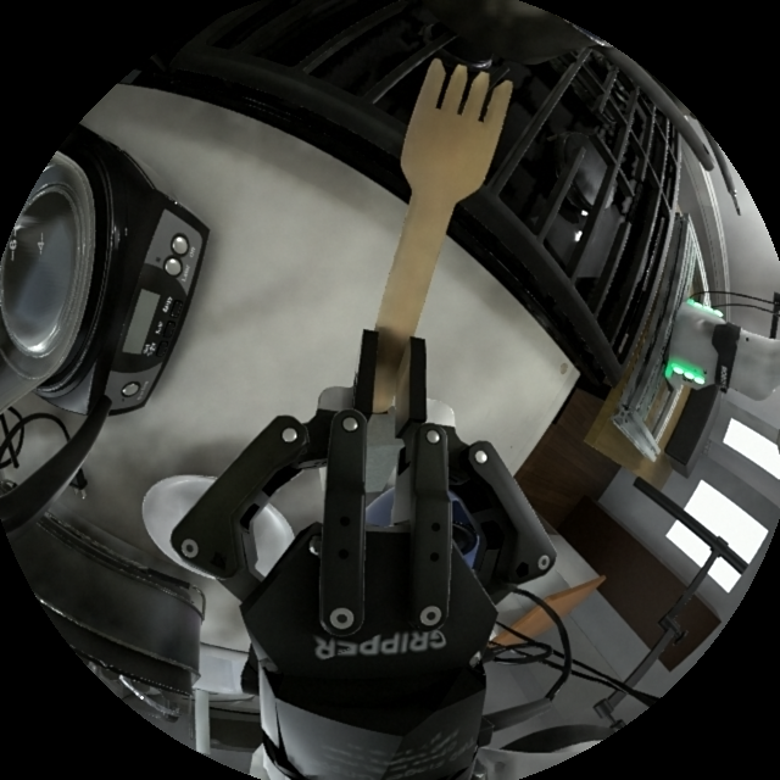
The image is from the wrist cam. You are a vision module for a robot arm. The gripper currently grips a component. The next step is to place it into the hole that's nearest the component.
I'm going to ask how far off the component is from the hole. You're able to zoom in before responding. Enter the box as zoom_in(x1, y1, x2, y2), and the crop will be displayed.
zoom_in(320, 310, 450, 440)
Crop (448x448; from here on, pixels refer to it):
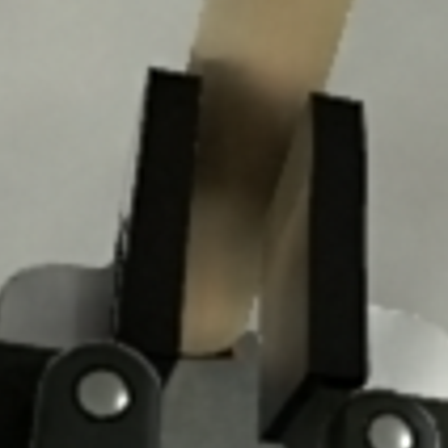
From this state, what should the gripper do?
Turn the component 20° counterclockwise, as seen from its back end. Then slide it straight in.
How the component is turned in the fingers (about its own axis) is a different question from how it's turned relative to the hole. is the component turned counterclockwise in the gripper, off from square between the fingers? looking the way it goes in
no
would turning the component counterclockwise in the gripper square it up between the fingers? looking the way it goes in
yes
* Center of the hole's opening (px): [177, 352]
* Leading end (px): [178, 348]
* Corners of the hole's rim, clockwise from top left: [119, 345], [231, 346], [235, 358], [121, 358]
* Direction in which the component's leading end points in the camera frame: [-0.23, 0.69, 0.68]
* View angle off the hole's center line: 43°
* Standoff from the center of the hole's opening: 0.7 mm
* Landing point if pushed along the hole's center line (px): [177, 351]
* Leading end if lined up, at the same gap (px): [178, 349]
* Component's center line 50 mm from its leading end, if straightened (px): [258, 87]
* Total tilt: 1°
